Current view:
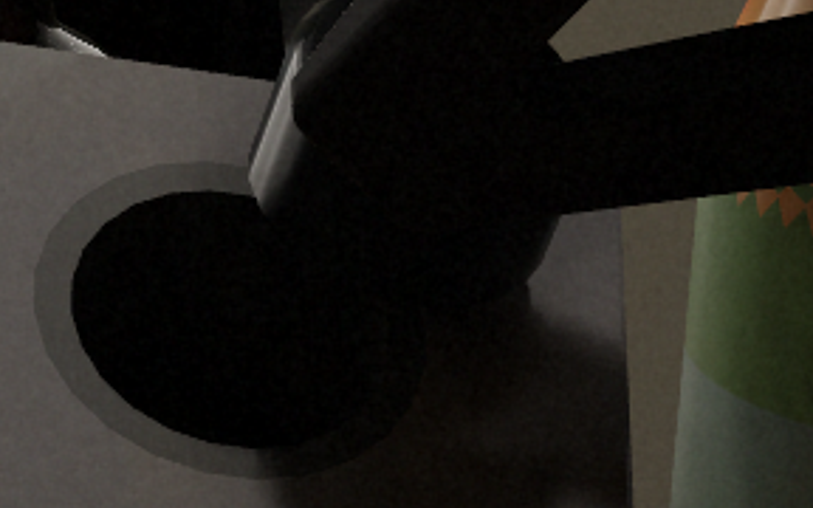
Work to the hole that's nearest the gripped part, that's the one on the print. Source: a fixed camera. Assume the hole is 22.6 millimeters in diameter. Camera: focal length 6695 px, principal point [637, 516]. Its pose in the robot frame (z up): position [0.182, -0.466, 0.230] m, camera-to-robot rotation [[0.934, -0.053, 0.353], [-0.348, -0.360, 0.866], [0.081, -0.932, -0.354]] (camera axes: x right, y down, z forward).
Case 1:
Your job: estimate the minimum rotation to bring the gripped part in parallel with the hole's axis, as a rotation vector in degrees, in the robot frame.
[7, -4, -3]

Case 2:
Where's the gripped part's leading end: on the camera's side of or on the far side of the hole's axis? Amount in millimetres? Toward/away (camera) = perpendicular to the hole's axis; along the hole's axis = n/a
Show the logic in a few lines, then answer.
Leading end at [395, 207], hole at [231, 317]
Gap along the axis ≈ 4.7 mm
Pushed straight in, it lands at [380, 248]
Its miss has a component of 115.0 px away from the camera
Scale that way ≈ 10.8 px/mm
Offset = 115.0 / 10.8 = 10.6 mm
Answer: 10.6 mm to the far side

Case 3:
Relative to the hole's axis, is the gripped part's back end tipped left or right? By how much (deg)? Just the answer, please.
1° right

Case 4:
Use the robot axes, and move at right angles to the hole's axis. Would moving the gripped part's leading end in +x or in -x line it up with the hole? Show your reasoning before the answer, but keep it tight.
Move right ≈ -8.2 mm, along [0.88, -0.40, -0.26]
Move away from the camera ≈ -10.7 mm, along [0.47, 0.74, 0.48]
x: -8.2 × 0.88 + -10.7 × 0.47 = -12.2 mm
Answer: -x

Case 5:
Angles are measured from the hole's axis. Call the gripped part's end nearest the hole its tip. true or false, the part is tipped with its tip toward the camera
true

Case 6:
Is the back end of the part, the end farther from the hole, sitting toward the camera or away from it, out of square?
Away from it
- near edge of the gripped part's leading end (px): [362, 303]
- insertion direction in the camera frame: [-0.26, 0.59, 0.77]
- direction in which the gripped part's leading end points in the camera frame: [-0.31, 0.69, 0.66]
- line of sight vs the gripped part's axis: 51°
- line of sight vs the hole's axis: 40°
